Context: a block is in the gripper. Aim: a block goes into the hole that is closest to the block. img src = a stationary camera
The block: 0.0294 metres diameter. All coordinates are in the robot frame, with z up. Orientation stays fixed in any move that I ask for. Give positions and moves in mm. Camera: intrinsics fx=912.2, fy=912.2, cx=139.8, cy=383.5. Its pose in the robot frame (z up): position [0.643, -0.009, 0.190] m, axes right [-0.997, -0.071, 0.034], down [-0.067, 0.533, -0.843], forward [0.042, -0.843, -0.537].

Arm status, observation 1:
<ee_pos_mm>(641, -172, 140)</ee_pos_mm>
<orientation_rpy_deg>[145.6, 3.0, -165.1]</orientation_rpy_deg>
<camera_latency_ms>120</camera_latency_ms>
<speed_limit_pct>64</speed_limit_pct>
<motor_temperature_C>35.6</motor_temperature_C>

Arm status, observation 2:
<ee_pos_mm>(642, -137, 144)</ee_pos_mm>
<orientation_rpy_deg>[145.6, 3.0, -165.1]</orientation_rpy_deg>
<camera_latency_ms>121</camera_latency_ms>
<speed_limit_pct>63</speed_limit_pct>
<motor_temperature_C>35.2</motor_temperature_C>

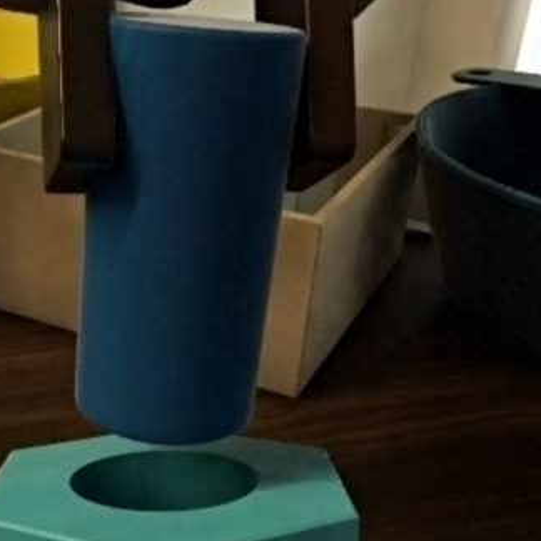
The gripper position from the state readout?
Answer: (642, -137, 144)
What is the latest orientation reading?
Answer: [145.6, 3.0, -165.1]
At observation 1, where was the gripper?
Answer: (641, -172, 140)
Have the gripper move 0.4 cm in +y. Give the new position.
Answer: (642, -133, 144)
